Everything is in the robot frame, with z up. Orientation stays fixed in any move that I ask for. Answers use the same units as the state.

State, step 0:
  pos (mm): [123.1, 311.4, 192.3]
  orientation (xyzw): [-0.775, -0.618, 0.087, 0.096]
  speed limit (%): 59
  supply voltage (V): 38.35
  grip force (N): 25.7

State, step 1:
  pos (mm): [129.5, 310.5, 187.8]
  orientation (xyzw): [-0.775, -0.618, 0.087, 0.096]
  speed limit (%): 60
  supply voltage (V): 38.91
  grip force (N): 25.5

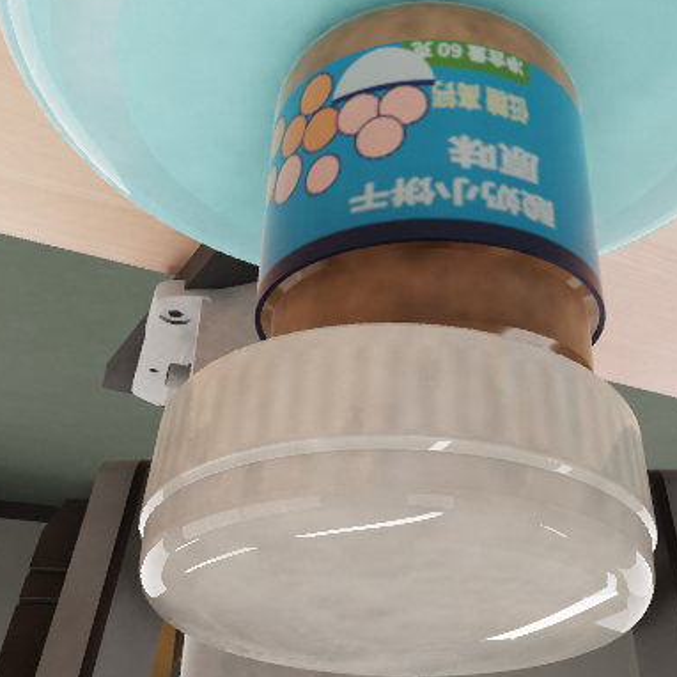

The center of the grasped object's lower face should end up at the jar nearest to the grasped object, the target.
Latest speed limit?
60%
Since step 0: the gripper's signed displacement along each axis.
[6.4, -0.9, -4.5]
